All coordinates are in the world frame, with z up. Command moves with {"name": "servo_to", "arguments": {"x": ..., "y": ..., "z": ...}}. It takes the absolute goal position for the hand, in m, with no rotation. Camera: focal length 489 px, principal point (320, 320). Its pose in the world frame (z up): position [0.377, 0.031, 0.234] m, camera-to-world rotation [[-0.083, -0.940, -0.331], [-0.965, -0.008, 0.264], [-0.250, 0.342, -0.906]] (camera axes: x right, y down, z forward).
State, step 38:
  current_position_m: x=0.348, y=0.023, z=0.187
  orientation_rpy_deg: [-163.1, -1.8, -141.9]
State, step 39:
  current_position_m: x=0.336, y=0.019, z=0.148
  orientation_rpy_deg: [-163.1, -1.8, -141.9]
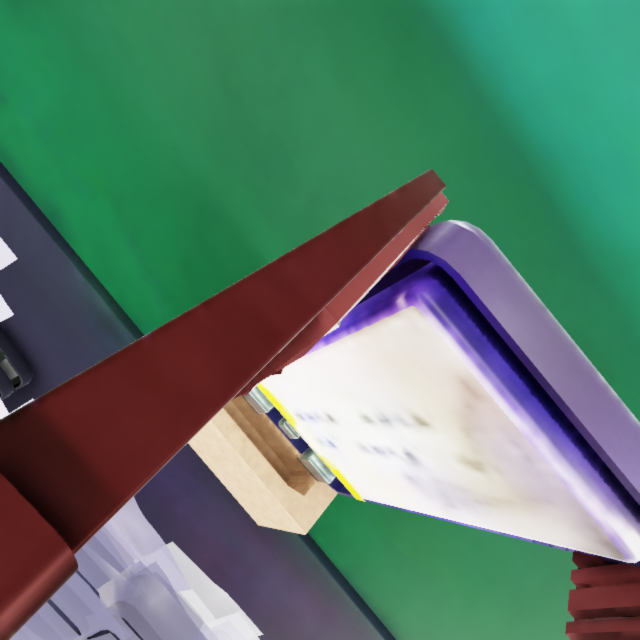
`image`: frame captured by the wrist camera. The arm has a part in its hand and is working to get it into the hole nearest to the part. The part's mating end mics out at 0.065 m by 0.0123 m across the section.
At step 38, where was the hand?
x=0.348, y=0.023, z=0.187
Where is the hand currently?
x=0.336, y=0.019, z=0.148
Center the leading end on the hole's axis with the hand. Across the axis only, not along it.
{"name": "servo_to", "arguments": {"x": 0.336, "y": 0.019, "z": 0.148}}
